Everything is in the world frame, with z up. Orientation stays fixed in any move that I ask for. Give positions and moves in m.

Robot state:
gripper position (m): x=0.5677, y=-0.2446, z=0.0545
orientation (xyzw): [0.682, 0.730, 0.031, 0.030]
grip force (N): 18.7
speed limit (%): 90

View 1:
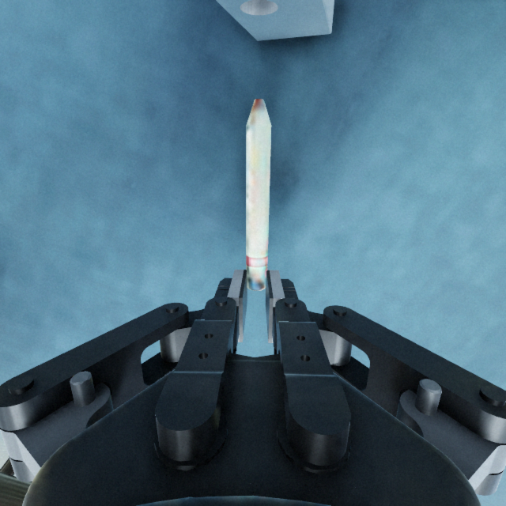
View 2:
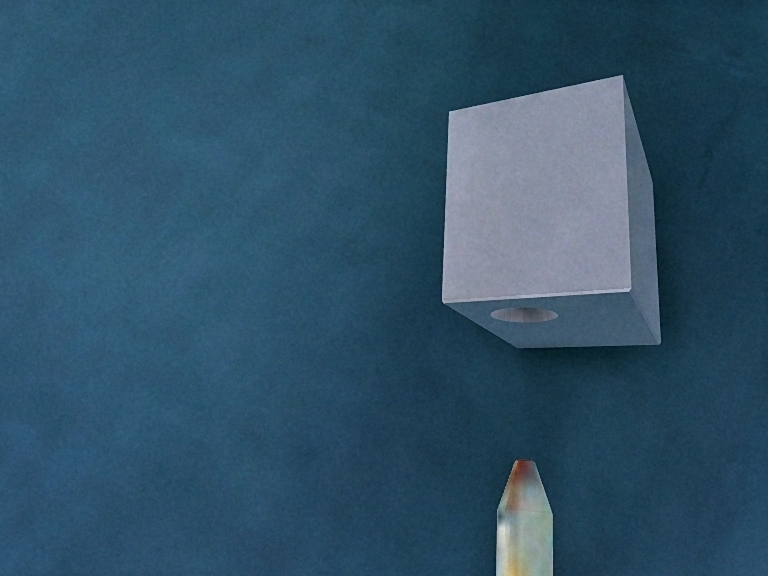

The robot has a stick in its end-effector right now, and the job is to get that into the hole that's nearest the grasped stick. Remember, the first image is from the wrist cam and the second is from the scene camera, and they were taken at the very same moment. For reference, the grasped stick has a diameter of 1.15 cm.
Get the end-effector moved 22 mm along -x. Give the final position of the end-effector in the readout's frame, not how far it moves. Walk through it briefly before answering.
Now at x=0.5677, y=-0.2446, z=0.0545
Move by x=-0.0220, y=0.0000, z=0.0000
x: 0.5677 - 0.0220 = 0.5457
y: -0.2446 + 0.0000 = -0.2446
z: 0.0545 + 0.0000 = 0.0545
Answer: x=0.5457, y=-0.2446, z=0.0545
